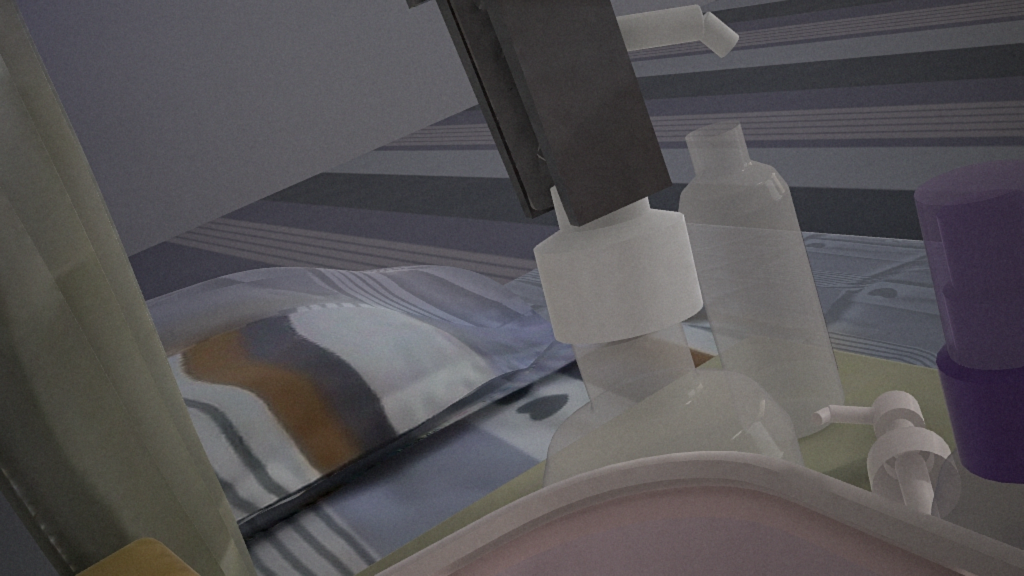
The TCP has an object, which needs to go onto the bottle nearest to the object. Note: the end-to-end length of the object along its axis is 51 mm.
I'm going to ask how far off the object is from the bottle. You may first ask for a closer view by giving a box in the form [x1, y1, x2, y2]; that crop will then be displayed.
[500, 220, 820, 540]
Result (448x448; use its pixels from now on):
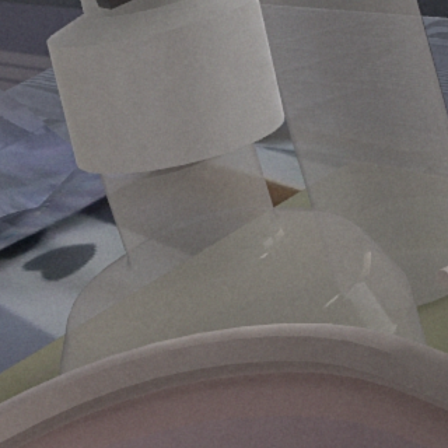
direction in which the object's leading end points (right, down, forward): [0.20, 0.96, 0.18]
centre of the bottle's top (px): [202, 241]
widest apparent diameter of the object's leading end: 214 px
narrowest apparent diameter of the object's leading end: 48 px
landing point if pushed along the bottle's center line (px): [216, 257]
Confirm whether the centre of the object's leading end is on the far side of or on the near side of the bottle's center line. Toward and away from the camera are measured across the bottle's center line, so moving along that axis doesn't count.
near side
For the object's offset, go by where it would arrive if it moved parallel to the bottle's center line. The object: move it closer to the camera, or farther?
Farther
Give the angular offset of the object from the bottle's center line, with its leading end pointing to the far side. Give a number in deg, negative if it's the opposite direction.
-7
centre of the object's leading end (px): [180, 143]
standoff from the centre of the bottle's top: 0.0154 m
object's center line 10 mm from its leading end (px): [164, 61]
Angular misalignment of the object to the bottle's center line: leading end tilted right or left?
left
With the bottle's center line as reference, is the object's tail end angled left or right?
right
